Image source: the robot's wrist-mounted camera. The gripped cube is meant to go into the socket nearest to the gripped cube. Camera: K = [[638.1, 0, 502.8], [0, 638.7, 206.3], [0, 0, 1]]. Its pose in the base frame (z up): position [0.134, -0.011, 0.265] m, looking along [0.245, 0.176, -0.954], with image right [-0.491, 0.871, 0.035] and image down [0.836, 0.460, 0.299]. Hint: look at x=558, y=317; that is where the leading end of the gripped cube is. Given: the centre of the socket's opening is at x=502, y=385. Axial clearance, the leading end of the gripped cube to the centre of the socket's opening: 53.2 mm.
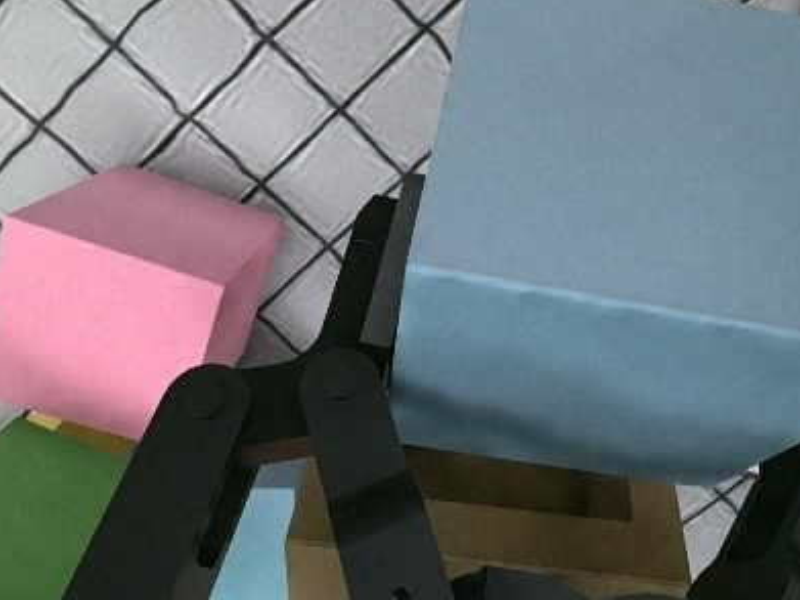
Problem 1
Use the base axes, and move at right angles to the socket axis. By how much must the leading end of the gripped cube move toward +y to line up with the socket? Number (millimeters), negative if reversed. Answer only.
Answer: -5.9
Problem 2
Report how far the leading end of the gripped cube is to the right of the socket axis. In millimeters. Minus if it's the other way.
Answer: +8.0
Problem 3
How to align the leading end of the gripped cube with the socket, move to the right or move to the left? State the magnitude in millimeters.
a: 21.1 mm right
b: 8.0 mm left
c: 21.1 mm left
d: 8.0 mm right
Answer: b
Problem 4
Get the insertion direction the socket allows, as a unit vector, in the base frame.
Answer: [0.87, 0.29, -0.40]
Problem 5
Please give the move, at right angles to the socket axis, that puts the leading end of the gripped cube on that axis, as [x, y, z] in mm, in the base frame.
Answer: [-4.3, -5.9, -13.6]
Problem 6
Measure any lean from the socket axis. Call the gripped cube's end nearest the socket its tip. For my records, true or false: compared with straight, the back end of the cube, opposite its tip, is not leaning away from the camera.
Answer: True
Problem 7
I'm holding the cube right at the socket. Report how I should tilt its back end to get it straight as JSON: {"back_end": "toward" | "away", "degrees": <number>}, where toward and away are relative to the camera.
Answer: {"back_end": "away", "degrees": 11.9}
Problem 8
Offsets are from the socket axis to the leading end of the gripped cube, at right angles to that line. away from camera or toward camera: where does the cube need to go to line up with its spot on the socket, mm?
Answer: away from camera, 13.1 mm
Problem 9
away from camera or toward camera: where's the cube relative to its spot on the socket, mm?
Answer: toward camera, 13.1 mm
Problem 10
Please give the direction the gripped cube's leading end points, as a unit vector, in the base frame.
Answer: [0.77, 0.25, -0.59]
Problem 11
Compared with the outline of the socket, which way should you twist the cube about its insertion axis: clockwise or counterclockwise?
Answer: Twist it counterclockwise.
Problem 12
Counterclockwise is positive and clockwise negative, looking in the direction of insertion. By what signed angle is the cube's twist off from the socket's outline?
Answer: -1.6°
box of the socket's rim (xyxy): [354, 277, 633, 524]
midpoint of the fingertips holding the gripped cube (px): x=595, y=234
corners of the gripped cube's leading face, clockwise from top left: x=438, y=178, x=686, y=226, x=710, y=494, x=382, y=442
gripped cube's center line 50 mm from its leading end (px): x=625, y=194
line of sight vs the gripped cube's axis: 30.5°
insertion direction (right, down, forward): [-0.19, 0.74, 0.64]
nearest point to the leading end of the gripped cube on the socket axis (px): x=541, y=270
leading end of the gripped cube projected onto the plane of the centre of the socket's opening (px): x=514, y=430
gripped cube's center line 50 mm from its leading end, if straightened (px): x=622, y=154
